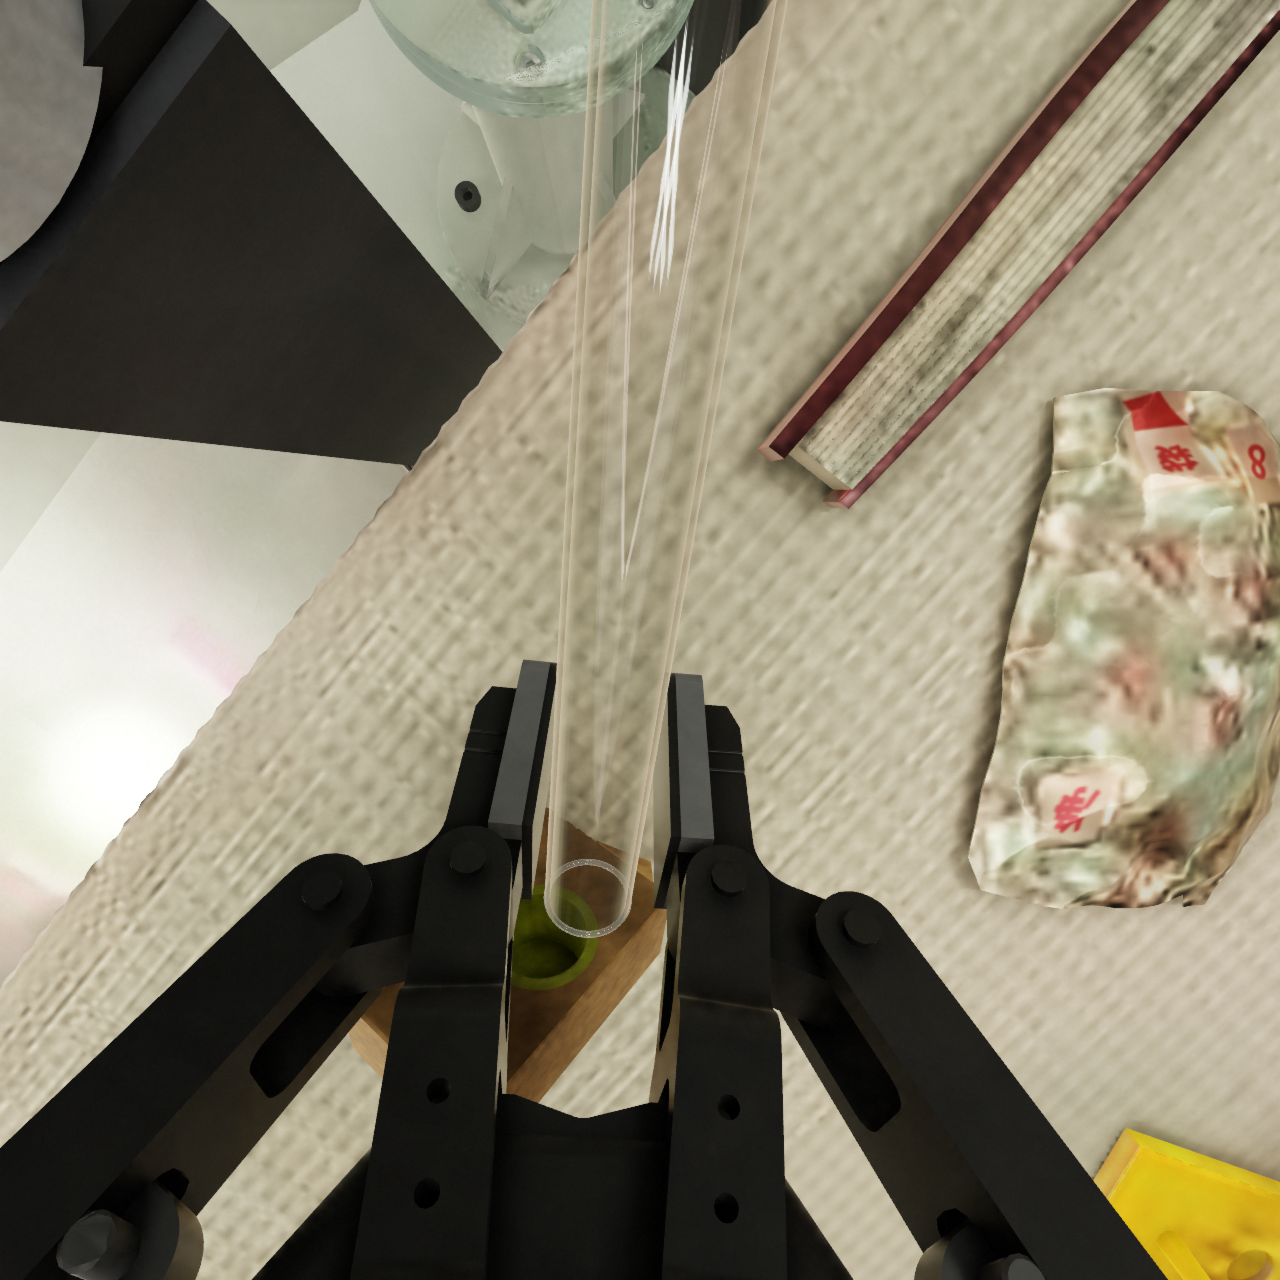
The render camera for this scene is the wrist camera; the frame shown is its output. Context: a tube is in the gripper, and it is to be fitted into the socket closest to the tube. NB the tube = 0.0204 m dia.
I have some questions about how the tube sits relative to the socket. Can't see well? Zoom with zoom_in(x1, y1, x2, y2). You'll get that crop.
zoom_in(370, 660, 760, 1050)
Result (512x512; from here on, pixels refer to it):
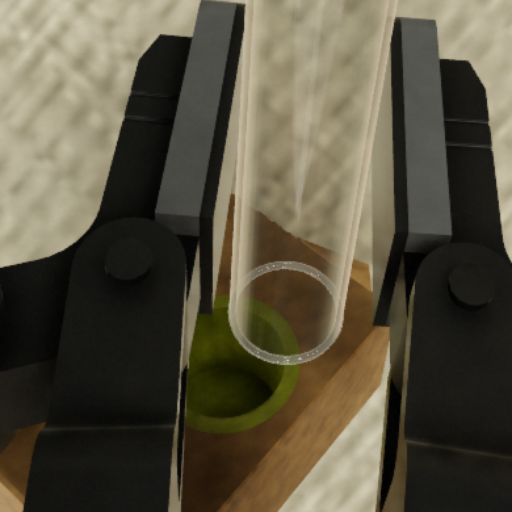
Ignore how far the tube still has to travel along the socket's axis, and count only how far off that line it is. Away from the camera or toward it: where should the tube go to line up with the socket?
Toward it
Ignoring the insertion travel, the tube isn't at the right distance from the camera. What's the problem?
It's too far from the camera.
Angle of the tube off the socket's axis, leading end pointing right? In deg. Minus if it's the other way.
-1
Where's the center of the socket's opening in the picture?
(225, 360)
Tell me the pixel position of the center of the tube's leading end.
(286, 312)
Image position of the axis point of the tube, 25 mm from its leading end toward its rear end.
(296, 223)
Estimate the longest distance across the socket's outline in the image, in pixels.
122
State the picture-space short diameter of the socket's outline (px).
110
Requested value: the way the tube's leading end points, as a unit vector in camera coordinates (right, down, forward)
[-0.11, 0.79, 0.61]
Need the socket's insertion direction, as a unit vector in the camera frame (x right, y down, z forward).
[-0.09, 0.78, 0.62]
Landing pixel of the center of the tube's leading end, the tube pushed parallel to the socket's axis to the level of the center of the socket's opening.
(284, 338)
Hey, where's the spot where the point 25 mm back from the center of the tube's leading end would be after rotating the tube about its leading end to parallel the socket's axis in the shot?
(293, 224)
